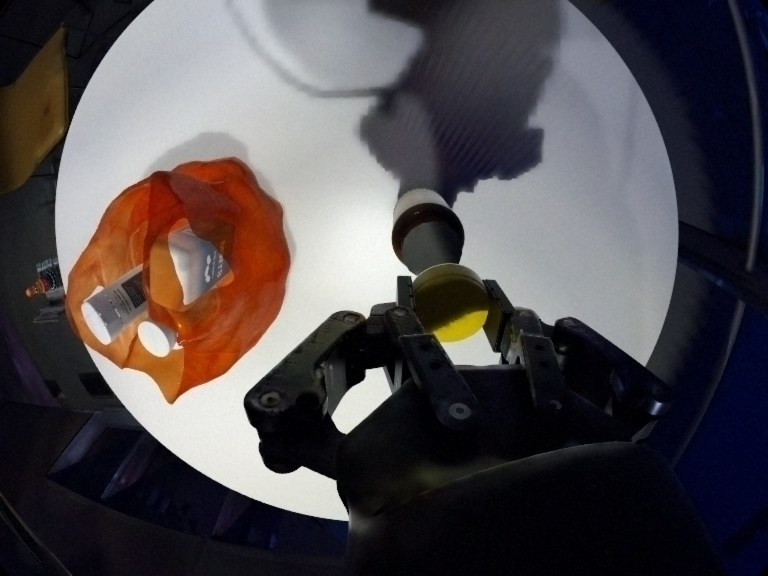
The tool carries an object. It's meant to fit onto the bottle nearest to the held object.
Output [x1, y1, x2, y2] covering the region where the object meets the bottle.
[360, 160, 560, 360]
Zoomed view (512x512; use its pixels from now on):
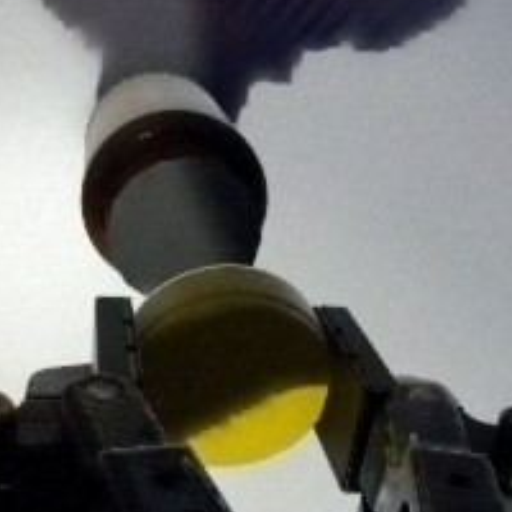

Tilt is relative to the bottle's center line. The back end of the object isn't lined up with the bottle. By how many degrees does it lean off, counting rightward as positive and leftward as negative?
-3°

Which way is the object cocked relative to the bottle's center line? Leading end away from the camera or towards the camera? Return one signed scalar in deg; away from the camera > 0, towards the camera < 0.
-11

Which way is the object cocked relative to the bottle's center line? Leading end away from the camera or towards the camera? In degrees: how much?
towards, 11°

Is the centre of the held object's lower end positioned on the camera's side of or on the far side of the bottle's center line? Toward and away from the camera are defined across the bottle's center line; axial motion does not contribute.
far side

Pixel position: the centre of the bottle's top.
(185, 234)

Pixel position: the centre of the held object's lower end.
(221, 348)

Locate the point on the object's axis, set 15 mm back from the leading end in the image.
(231, 398)

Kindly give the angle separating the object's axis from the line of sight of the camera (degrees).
39°

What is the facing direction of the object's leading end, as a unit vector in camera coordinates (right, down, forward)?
[0.03, -0.60, 0.80]

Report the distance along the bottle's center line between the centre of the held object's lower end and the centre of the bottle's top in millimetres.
37 mm

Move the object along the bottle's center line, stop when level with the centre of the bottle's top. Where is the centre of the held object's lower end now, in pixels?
(201, 281)

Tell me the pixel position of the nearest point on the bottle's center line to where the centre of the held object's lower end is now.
(203, 294)

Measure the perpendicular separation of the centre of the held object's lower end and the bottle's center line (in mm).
12 mm
